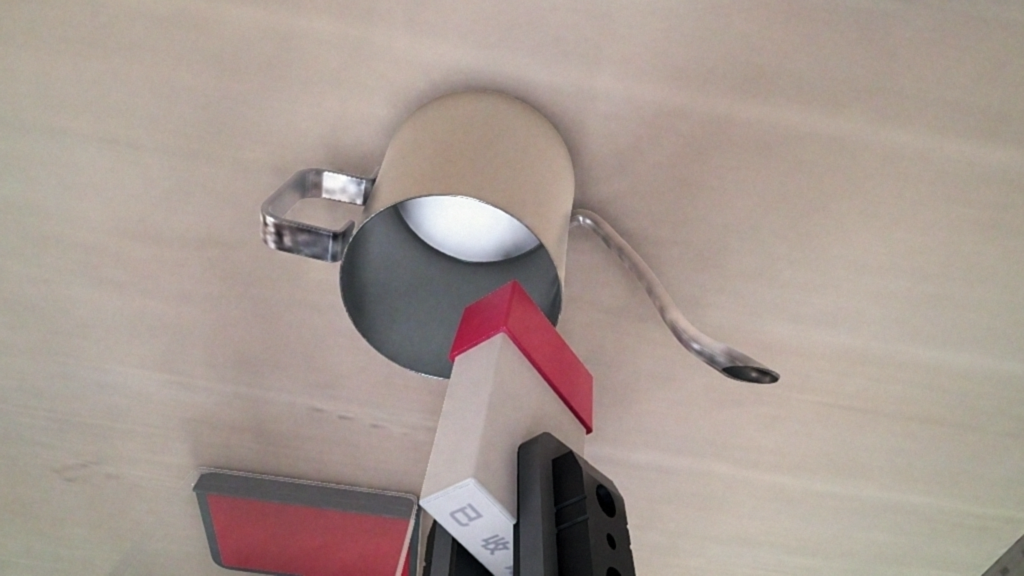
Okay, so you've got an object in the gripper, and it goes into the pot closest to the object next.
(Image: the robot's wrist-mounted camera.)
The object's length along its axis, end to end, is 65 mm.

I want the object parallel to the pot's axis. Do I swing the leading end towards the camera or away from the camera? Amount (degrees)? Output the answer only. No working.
2.3° towards
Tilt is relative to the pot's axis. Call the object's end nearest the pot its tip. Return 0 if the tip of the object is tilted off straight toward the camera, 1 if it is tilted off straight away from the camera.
1
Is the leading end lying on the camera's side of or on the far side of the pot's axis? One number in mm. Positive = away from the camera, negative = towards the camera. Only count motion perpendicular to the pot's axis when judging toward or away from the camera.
5.9
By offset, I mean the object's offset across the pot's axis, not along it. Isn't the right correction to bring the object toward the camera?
Yes
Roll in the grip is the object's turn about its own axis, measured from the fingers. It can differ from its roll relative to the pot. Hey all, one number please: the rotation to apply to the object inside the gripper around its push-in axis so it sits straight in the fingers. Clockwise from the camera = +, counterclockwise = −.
-3.4°
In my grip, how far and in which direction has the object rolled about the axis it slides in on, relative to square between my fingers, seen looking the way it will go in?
3.4° clockwise
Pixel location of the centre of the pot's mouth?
[450, 296]
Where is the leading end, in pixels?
[530, 343]
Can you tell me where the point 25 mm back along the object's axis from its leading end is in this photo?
[520, 403]
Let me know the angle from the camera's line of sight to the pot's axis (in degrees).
35.4
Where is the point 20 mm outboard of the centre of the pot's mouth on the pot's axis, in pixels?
[439, 340]
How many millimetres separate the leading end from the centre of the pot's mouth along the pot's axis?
8.3 mm
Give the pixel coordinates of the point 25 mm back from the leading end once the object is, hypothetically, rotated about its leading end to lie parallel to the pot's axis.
[526, 407]
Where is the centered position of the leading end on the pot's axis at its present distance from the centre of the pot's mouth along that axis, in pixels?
[446, 313]
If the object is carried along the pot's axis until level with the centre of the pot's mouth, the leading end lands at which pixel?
[531, 325]
